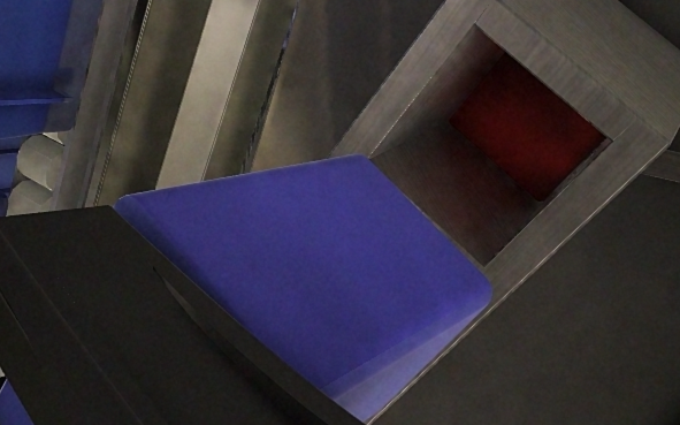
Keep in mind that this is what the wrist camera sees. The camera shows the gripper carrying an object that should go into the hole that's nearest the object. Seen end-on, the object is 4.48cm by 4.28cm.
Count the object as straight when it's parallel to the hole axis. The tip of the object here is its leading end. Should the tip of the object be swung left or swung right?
It should be swung left.
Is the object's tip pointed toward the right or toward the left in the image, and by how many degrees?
Toward the right, 7°
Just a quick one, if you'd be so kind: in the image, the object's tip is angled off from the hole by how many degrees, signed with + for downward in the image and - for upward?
+5°
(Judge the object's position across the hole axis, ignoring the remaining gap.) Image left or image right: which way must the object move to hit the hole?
Image right
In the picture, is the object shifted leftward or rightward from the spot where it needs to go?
It's shifted leftward.
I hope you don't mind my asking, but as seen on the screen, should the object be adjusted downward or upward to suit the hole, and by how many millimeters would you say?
Upward, 19.5 mm
